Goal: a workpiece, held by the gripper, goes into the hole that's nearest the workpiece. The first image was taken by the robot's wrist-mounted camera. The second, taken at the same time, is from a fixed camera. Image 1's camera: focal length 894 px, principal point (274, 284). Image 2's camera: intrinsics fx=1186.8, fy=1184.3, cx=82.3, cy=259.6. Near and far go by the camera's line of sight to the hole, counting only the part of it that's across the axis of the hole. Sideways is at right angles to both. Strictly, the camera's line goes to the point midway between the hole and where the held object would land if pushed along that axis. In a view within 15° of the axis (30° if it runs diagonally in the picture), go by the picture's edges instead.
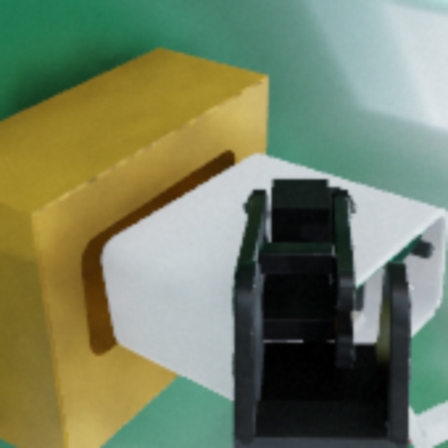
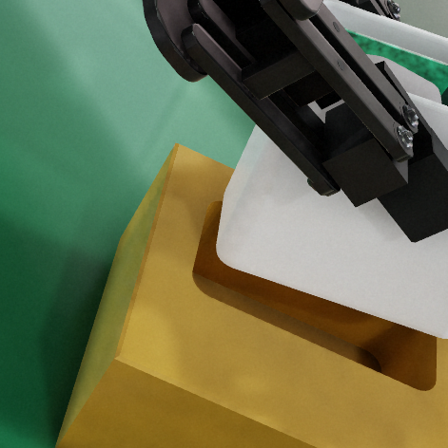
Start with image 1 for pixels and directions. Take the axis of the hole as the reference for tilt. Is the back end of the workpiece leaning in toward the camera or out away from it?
toward
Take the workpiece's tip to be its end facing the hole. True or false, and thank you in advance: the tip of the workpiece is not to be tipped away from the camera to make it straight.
True
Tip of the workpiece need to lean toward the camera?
Yes
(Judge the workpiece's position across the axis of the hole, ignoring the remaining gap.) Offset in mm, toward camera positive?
2 mm
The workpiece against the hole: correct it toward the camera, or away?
away
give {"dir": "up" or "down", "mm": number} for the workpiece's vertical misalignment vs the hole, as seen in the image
{"dir": "up", "mm": 3}
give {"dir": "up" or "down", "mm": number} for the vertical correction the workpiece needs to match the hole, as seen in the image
{"dir": "down", "mm": 3}
